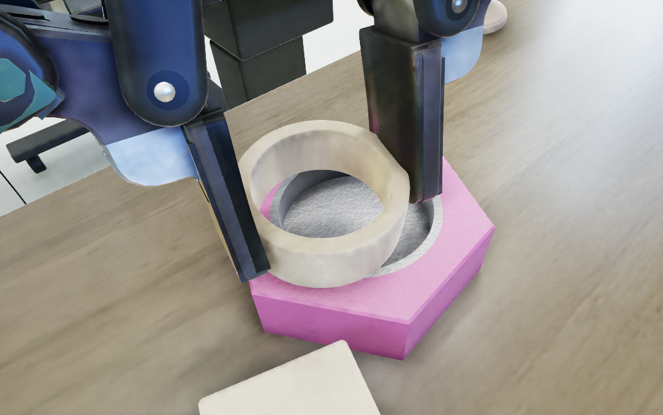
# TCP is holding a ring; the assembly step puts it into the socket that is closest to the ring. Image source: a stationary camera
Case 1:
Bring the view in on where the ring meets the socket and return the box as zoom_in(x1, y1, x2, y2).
zoom_in(150, 5, 560, 415)
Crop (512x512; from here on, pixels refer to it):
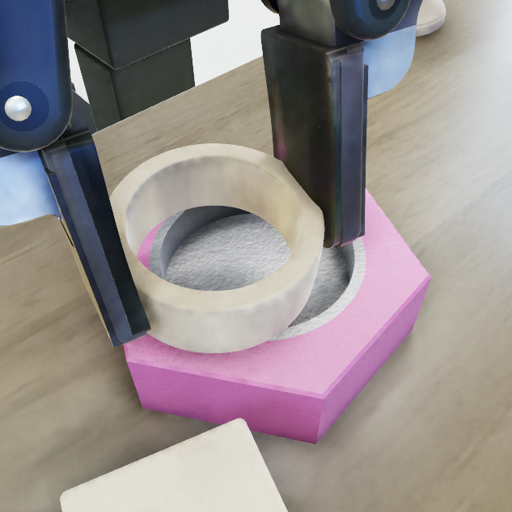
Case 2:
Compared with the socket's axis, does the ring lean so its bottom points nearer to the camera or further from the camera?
further
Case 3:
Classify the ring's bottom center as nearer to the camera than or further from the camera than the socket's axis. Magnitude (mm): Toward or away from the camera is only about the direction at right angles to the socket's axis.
8 mm nearer
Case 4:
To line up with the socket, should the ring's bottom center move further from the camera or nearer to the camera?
further
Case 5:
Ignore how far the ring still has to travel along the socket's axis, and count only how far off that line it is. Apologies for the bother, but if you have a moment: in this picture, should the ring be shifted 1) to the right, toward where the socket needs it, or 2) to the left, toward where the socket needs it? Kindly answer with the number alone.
1
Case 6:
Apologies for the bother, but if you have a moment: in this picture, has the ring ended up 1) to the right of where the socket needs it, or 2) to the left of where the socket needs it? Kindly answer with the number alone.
2
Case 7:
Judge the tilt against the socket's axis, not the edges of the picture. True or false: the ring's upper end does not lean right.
false
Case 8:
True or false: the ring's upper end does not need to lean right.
true
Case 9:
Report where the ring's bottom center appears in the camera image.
(214, 264)
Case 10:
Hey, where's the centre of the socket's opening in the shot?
(256, 250)
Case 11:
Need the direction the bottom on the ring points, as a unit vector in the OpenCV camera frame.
[-0.01, 0.61, 0.79]
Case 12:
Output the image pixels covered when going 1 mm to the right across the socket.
4.5
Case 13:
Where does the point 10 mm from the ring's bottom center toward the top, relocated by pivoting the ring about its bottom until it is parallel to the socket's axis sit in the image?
(210, 230)
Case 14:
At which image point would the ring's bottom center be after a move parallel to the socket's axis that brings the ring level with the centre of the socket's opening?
(215, 281)
